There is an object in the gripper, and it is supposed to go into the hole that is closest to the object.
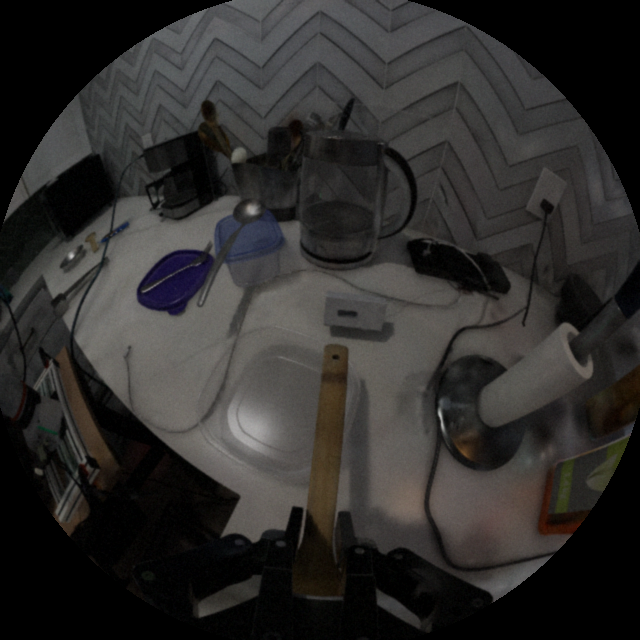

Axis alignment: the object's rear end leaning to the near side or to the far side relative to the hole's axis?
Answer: Far side

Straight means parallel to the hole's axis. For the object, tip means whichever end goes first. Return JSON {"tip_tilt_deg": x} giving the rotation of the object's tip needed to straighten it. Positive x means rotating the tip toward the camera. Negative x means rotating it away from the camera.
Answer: {"tip_tilt_deg": -12.2}

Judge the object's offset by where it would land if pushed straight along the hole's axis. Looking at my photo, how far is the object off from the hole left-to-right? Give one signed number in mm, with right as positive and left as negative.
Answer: -11.7 mm

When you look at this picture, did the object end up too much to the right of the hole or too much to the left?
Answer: left
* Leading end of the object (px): (336, 346)
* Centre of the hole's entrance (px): (347, 314)
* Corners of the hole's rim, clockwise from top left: (338, 309), (358, 312), (357, 318), (337, 316)
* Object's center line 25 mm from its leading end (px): (335, 364)
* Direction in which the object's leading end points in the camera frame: [0.11, -0.64, 0.76]

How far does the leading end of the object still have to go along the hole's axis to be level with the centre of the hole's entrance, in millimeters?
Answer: Unclear at this size: roughly 65 to 96 mm. A closer look would help.
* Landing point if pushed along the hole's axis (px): (338, 315)
